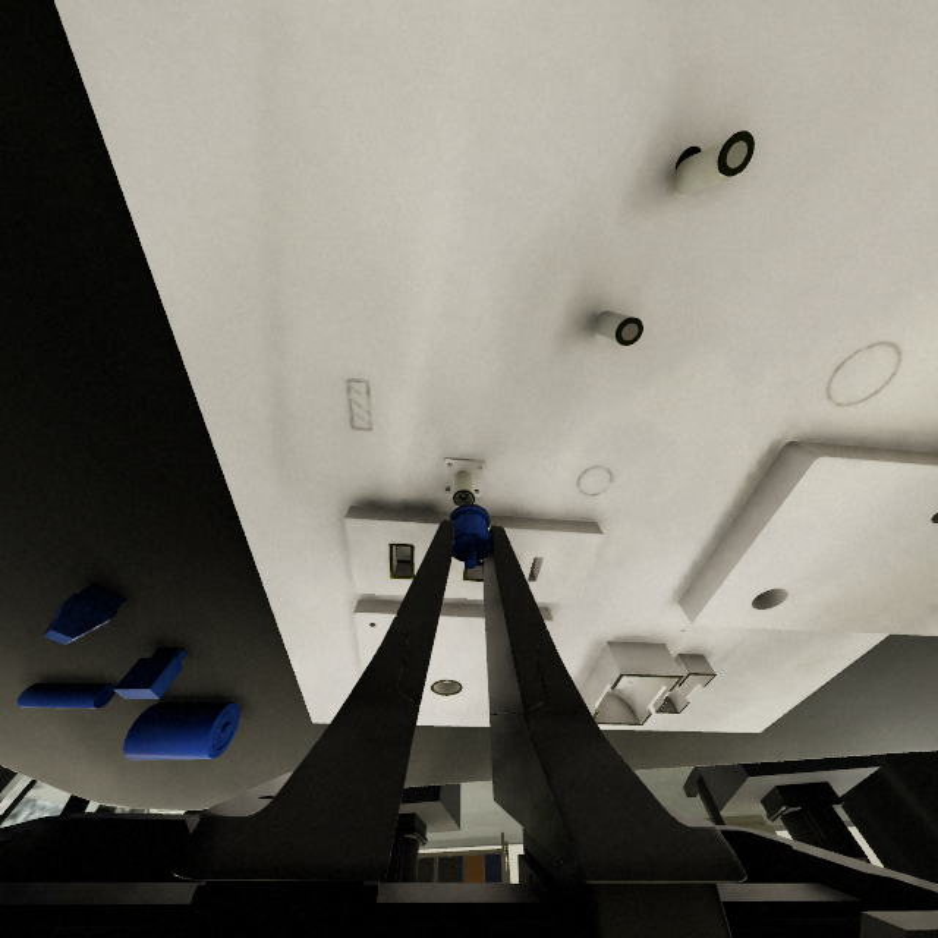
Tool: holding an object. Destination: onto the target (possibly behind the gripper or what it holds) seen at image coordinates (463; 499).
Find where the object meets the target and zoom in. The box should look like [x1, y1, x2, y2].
[400, 480, 550, 630]
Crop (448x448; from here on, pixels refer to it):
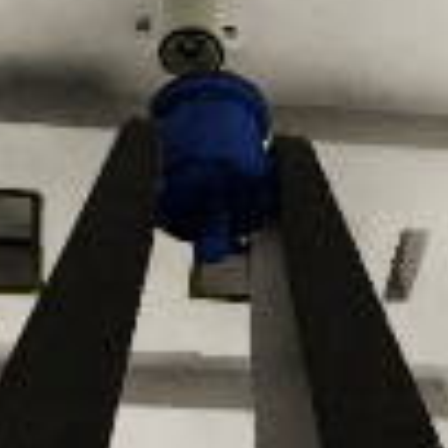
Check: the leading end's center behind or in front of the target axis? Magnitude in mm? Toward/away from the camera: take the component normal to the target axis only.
3.2 mm behind
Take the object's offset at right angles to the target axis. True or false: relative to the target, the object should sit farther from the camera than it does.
False
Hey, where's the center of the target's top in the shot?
[191, 56]
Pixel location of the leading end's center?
[207, 113]
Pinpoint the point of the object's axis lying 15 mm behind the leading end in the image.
[210, 201]
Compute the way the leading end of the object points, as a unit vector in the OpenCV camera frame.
[-0.02, -0.51, 0.86]
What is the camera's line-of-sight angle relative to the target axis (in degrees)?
37
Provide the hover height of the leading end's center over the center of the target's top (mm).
7.4
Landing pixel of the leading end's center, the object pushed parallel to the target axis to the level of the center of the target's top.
[206, 75]
